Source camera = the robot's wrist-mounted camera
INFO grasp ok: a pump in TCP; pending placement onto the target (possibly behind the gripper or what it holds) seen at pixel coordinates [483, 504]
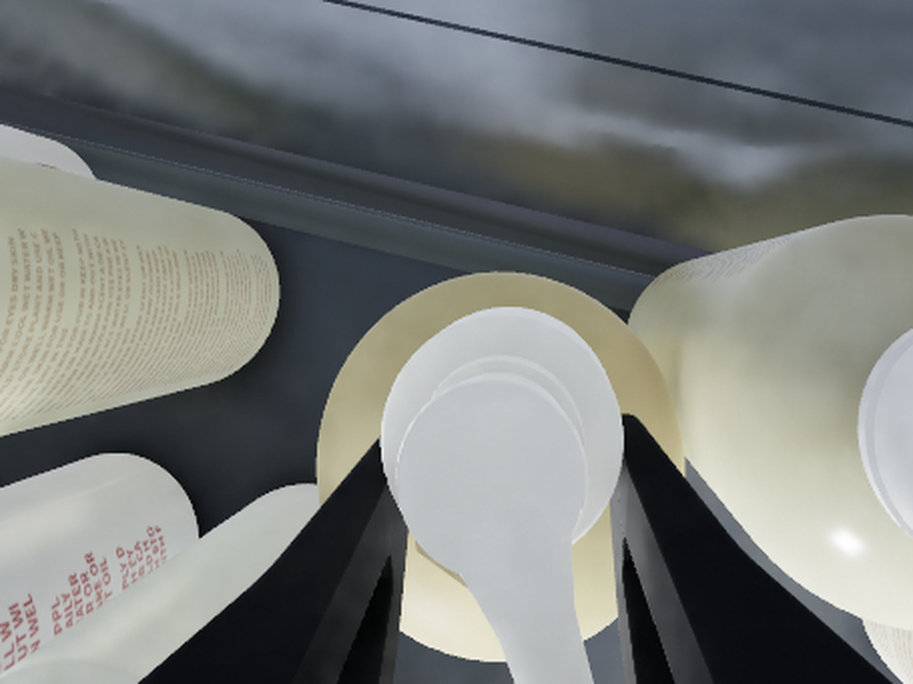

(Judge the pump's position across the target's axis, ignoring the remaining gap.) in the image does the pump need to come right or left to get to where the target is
left

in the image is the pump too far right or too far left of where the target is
too far right

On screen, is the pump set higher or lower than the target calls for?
higher

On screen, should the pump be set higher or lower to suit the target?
lower

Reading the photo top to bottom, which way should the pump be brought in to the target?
Toward the bottom
